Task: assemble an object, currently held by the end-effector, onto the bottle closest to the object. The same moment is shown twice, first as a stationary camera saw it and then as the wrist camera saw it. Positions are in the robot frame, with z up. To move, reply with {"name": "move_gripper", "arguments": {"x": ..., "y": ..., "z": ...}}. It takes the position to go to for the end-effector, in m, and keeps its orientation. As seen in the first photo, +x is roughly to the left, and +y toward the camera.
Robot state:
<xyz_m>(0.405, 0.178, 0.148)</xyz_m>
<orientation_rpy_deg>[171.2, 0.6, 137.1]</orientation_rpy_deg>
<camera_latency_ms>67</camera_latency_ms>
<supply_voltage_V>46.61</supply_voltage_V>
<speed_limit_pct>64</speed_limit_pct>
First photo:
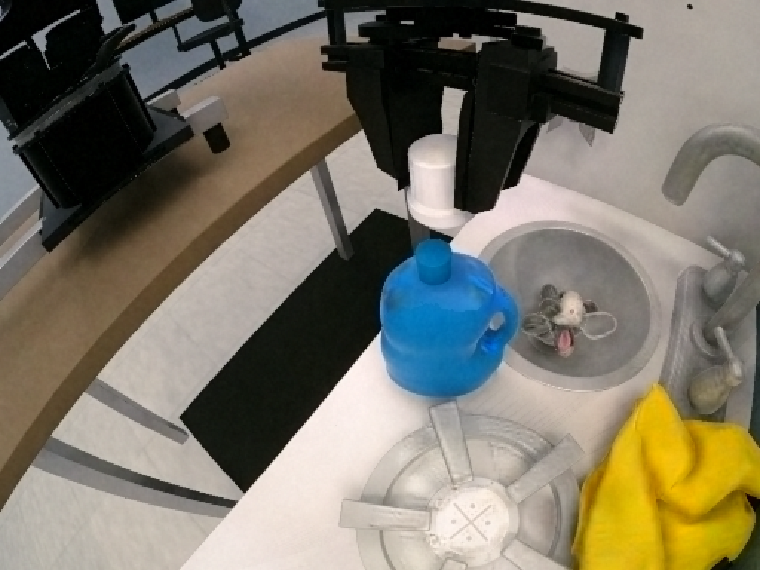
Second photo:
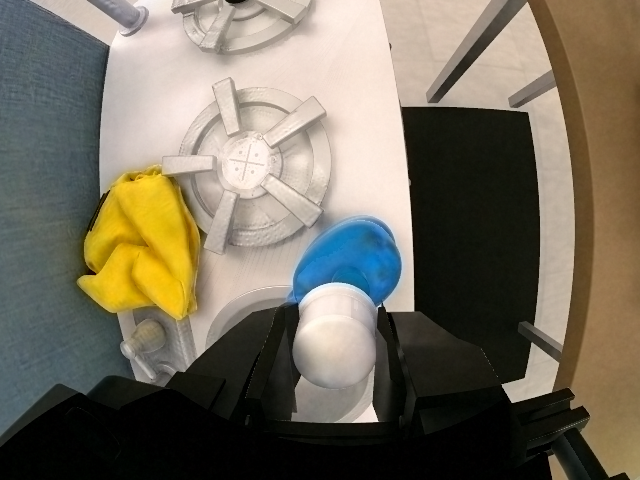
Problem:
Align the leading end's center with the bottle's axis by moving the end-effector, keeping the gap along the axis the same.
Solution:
{"name": "move_gripper", "arguments": {"x": 0.410, "y": 0.177, "z": 0.148}}
